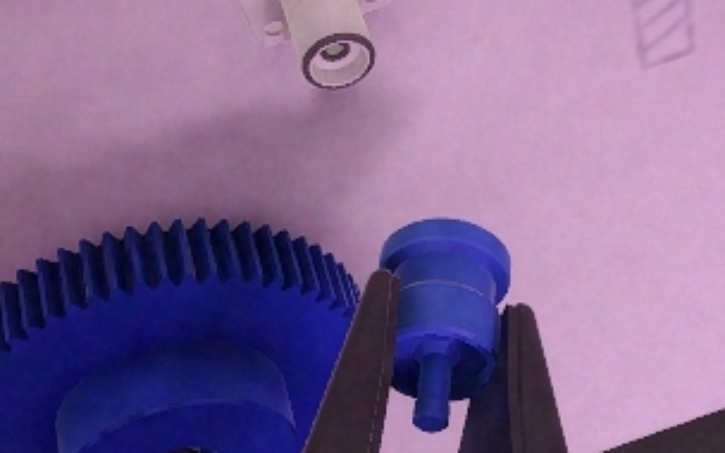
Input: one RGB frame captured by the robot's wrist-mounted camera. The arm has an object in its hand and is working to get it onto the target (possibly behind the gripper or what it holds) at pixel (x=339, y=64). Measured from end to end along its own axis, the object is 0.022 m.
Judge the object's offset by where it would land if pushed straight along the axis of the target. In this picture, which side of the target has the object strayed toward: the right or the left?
It has strayed toward the right.
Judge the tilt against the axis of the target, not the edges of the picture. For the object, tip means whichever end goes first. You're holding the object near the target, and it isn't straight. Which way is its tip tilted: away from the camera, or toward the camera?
away
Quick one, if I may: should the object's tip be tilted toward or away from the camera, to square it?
Toward
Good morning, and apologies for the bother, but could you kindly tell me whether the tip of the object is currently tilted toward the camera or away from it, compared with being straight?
Away
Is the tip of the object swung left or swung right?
It's swung right.
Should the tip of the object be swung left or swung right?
It should be swung left.
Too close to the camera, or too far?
Too far.
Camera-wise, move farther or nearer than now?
Nearer
